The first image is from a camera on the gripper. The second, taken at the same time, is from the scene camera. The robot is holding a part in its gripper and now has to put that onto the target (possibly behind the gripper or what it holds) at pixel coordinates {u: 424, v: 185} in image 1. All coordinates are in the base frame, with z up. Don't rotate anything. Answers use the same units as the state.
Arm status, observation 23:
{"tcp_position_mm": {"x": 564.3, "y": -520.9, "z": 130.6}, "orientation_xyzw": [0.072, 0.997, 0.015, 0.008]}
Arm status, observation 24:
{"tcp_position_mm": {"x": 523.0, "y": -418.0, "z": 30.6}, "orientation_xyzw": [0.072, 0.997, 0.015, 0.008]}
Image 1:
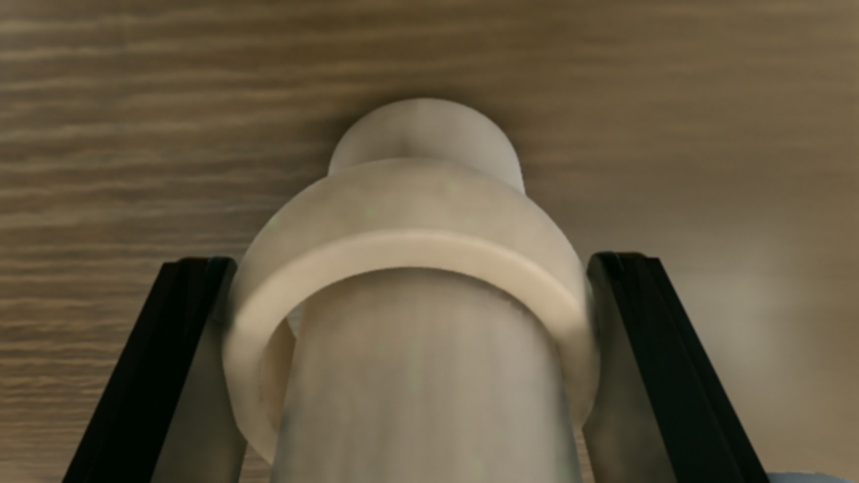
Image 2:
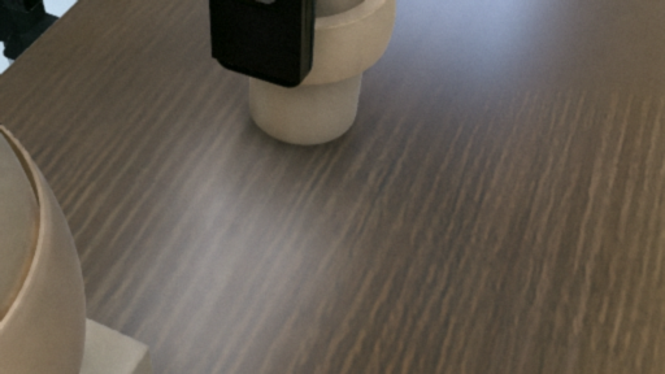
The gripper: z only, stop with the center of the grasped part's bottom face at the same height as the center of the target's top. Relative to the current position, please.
{"x": 0.0, "y": 0.0, "z": -25.4}
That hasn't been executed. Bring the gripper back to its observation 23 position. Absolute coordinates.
{"x": 564.3, "y": -520.9, "z": 130.6}
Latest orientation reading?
[0.072, 0.997, 0.015, 0.008]
